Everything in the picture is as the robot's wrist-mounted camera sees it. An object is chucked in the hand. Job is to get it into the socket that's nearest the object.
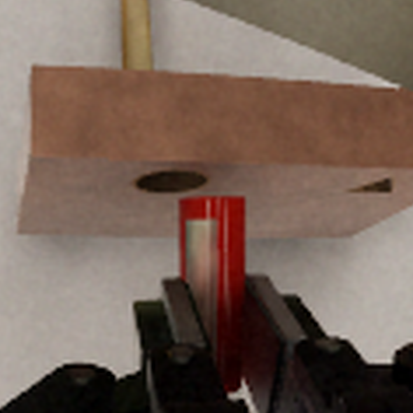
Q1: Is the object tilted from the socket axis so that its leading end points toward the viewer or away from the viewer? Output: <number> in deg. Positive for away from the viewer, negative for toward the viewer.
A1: -15

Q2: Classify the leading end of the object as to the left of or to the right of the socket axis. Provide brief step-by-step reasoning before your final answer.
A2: Leading end at (211, 197), socket at (171, 182)
Gap along the axis ≈ 7.1 mm
Pushed straight in, it lands at (209, 168)
Its miss has a component of 39.2 px to the right
Scale that way ≈ 4.04 px/mm
Offset = 39.2 / 4.04 = 9.7 mm
So: right

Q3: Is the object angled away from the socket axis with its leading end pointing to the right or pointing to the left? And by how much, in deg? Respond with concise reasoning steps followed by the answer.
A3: Leading end at (211, 197)
30 mm back along its center line: (212, 323)
If it were straight, that would be at (218, 323)
The difference has a component of 5.4 px to the left
At about 4.27 px/mm, that's 5.4 / 4.27 = 1.3 mm
Its back end leans asin(1.3 / 30) = 2° that way, so its leading end points to the right
So: right, 2°
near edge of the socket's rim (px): (169, 171)
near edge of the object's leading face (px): (212, 196)
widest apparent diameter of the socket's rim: 71 px
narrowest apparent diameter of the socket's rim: 21 px
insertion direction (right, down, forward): [0.00, -0.94, 0.34]
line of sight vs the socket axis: 73°
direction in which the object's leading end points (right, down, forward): [-0.01, -1.00, 0.08]
